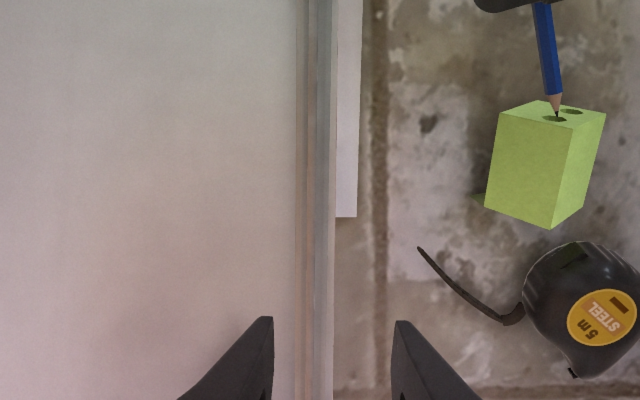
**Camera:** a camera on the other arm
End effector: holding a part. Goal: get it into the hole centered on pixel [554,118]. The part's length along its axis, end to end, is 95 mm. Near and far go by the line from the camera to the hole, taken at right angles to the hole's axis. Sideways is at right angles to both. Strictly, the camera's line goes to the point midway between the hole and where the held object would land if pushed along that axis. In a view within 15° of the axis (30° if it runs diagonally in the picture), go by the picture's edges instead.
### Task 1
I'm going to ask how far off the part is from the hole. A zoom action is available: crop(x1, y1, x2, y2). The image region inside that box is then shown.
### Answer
crop(510, 20, 620, 130)
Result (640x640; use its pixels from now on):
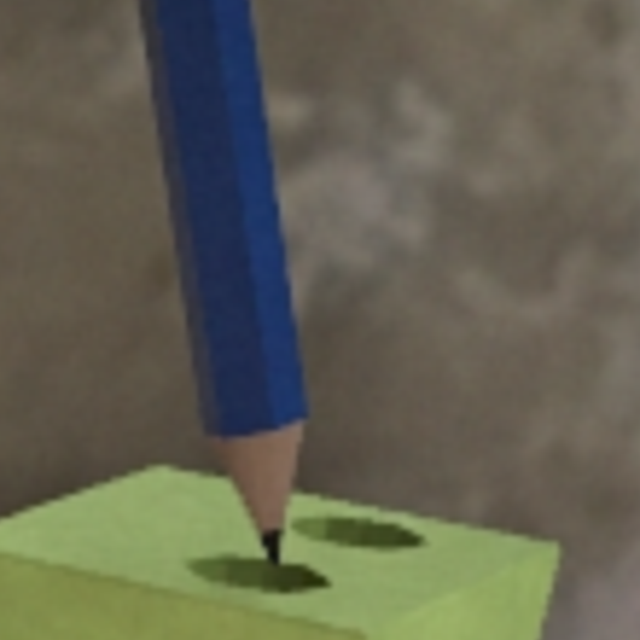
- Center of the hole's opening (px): (257, 573)
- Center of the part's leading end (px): (275, 565)
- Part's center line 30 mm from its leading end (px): (218, 174)
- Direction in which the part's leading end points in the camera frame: [0.27, 0.92, 0.29]
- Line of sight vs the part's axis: 76°
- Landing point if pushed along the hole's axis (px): (268, 598)
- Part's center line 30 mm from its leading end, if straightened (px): (363, 162)

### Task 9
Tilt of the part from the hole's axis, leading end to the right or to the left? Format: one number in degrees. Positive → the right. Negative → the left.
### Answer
18

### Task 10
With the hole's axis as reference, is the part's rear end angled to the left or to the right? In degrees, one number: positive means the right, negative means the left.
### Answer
-18

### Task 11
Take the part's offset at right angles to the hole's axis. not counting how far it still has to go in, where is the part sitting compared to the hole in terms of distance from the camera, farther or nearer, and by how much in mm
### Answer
nearer, 7.2 mm

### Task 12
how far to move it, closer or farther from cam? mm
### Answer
farther, 7.2 mm
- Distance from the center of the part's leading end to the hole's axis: 7.3 mm
